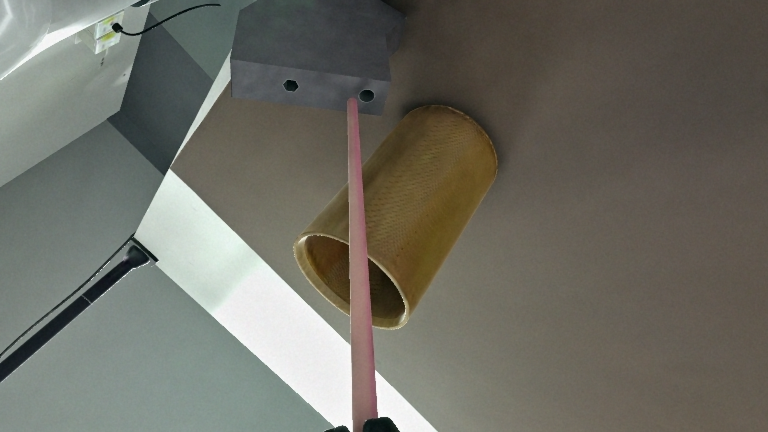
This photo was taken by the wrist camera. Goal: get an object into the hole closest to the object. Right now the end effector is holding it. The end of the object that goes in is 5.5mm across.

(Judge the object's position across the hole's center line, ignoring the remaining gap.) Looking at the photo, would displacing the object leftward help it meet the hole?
No

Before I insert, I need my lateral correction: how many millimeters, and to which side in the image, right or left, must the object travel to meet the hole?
8.1 mm, right

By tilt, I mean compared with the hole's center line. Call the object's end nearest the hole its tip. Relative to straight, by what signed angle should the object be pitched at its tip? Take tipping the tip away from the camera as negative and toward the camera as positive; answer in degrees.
+11°

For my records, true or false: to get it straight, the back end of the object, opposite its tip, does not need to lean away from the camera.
False

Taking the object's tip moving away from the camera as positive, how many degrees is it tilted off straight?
11°
